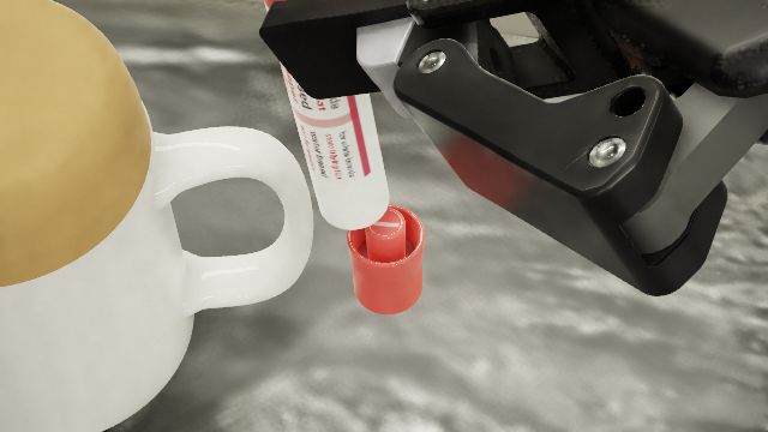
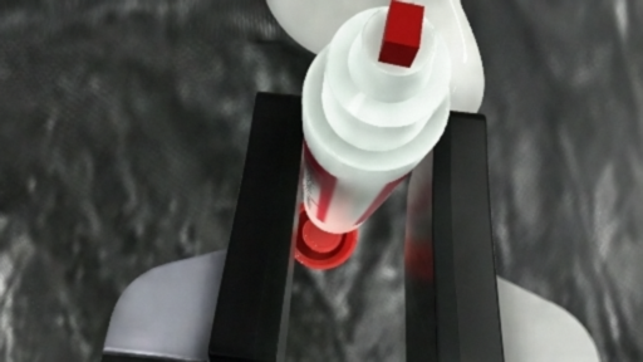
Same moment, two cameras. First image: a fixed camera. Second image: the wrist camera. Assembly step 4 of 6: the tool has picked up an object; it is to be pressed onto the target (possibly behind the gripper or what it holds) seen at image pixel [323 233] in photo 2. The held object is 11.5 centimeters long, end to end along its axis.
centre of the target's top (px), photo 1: x=385, y=222
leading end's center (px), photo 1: x=354, y=202
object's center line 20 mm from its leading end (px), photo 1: x=342, y=151
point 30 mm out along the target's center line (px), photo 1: x=381, y=142
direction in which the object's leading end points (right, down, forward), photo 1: [0.12, 0.57, 0.81]
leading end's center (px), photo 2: x=337, y=199
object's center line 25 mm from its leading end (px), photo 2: x=343, y=185
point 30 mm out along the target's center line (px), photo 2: x=334, y=233
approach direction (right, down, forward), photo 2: [-0.07, 0.07, 0.99]
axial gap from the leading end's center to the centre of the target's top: 1.3 mm
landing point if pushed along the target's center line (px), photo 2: x=337, y=200
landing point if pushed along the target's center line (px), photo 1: x=354, y=205
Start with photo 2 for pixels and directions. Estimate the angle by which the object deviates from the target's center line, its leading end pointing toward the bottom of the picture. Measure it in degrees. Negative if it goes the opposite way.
5
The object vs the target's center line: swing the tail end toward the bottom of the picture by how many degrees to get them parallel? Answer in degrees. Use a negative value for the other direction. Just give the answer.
5
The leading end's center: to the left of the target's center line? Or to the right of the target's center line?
right
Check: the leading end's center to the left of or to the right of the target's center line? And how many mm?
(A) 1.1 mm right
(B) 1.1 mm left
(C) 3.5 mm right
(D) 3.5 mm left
C
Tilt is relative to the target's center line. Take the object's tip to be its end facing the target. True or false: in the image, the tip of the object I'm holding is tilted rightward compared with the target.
True
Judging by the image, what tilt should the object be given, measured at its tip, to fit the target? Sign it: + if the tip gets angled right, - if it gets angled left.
-3°
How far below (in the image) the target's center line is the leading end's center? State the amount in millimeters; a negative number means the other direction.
-8.3
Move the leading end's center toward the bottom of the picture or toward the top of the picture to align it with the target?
down
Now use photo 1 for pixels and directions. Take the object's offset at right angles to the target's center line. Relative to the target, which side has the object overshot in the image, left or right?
Left
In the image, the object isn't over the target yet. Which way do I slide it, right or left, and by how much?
Right, 6.9 mm
